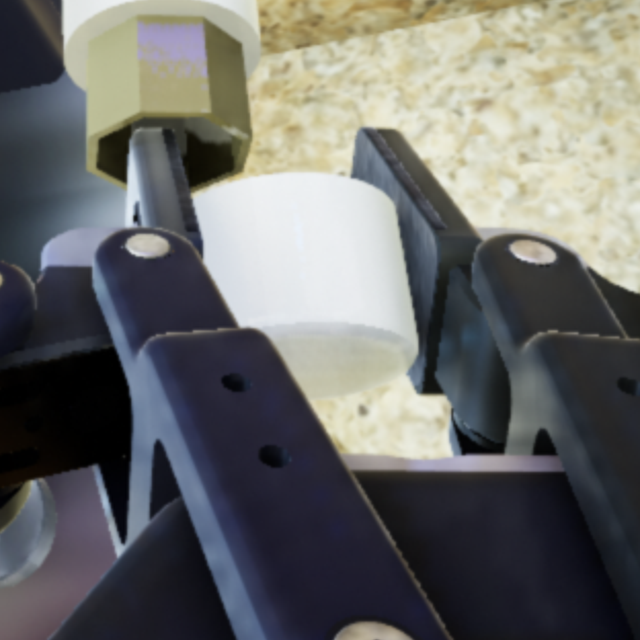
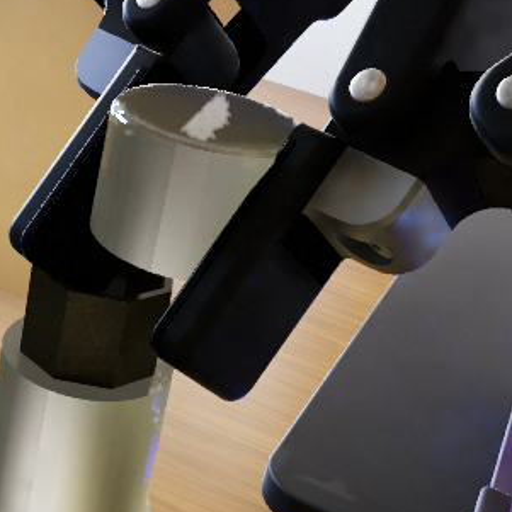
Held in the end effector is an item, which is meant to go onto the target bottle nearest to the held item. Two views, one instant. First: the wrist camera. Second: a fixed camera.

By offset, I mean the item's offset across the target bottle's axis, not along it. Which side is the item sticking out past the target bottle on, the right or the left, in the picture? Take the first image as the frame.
right
